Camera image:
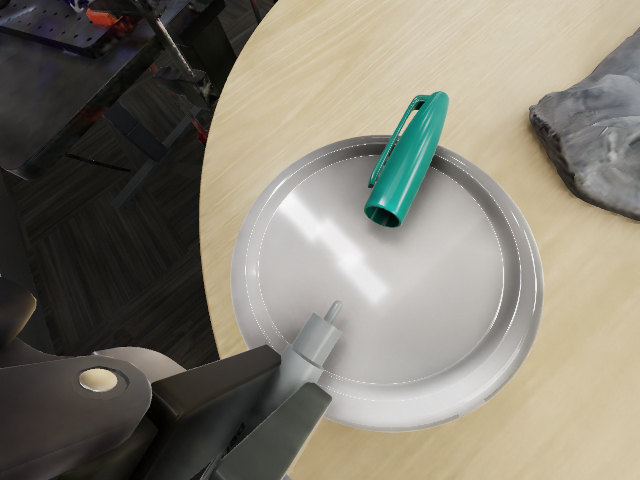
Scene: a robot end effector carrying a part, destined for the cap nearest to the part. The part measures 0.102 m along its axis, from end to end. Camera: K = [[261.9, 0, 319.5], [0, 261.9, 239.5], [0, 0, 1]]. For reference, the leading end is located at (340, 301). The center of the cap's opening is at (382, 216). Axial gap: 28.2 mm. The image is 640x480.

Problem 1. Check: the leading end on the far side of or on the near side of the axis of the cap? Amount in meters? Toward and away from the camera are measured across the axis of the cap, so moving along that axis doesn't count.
0.0000 m

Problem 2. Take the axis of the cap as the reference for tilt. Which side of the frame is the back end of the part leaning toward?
Left

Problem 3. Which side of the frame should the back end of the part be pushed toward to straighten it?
Right

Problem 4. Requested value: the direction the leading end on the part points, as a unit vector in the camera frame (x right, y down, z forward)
[0.55, -0.80, 0.23]

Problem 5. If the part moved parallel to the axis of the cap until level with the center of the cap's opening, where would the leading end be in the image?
(381, 216)
